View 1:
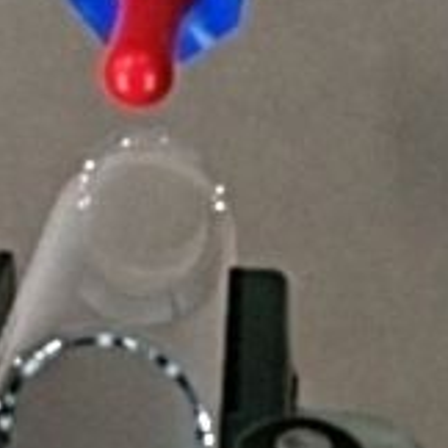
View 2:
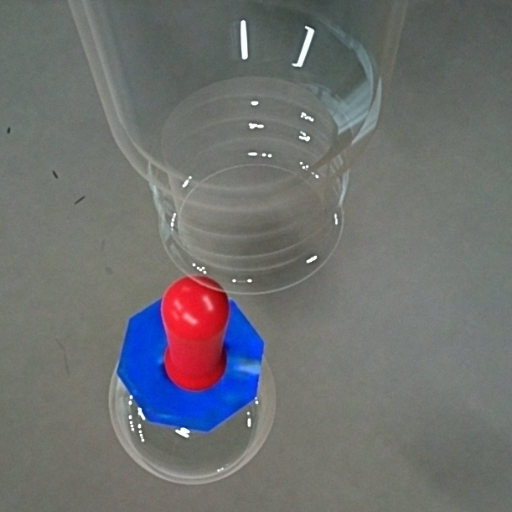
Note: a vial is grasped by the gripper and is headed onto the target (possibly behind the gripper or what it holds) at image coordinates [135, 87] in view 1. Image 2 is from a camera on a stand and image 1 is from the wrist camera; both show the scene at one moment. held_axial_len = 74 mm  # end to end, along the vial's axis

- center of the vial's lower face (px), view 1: (150, 196)
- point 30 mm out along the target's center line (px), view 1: (113, 180)
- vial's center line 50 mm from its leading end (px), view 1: (120, 342)
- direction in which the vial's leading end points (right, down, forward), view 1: [0.04, -0.17, 0.98]
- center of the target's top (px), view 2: (195, 298)
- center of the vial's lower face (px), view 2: (251, 221)
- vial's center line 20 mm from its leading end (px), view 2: (243, 81)
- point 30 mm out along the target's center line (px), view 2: (195, 207)
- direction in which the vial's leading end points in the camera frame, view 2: [0.08, 0.47, 0.88]
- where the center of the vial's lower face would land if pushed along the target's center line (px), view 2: (236, 297)
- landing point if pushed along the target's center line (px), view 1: (166, 112)

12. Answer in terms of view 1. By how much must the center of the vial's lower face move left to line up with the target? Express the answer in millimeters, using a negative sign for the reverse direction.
6.1

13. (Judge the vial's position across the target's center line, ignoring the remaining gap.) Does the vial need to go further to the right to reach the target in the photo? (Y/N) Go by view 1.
N

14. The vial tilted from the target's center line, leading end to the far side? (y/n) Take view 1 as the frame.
yes

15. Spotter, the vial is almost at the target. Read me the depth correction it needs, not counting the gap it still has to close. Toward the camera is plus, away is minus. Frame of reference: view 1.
+3.6 mm

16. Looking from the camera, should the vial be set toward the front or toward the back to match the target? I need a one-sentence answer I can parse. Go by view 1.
It should be set toward the front.
